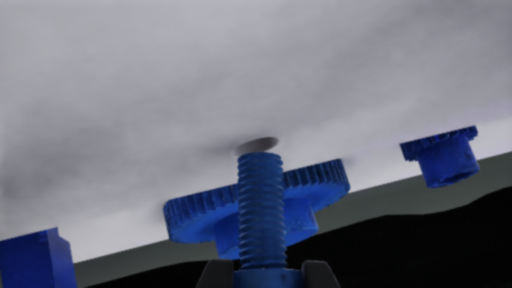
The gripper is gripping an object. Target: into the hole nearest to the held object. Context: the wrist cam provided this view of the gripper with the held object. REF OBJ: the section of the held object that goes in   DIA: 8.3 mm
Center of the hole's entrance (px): (255, 148)
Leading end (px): (260, 159)
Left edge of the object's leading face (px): (237, 160)
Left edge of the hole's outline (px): (232, 154)
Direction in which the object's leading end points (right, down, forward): [-0.03, -0.94, 0.33]
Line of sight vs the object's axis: 72 deg
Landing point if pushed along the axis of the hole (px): (253, 137)

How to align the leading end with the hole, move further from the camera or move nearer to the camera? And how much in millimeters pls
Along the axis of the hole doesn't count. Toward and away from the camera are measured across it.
6.4 mm further

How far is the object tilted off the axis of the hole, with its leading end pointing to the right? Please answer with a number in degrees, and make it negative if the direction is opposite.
14
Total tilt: 14 deg
